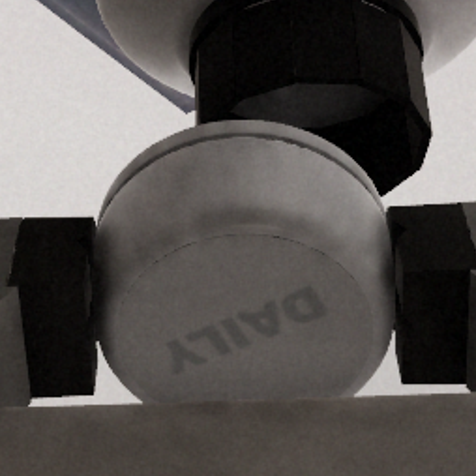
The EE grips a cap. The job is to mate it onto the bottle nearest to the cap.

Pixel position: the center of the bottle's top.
[312, 148]
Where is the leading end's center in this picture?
[241, 237]
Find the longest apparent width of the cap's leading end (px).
291
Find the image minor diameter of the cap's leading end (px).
227
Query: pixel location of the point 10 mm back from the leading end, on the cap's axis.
[243, 286]
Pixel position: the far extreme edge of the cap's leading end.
[250, 345]
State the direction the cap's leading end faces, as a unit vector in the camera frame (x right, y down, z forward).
[0.01, -0.47, 0.88]
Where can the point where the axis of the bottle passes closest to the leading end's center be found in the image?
[320, 235]
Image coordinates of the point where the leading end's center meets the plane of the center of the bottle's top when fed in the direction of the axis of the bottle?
[238, 150]
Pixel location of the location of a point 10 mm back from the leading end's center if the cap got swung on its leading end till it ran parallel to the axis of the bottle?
[244, 303]
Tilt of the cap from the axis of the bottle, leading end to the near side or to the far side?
Far side
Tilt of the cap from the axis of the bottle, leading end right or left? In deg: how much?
0°
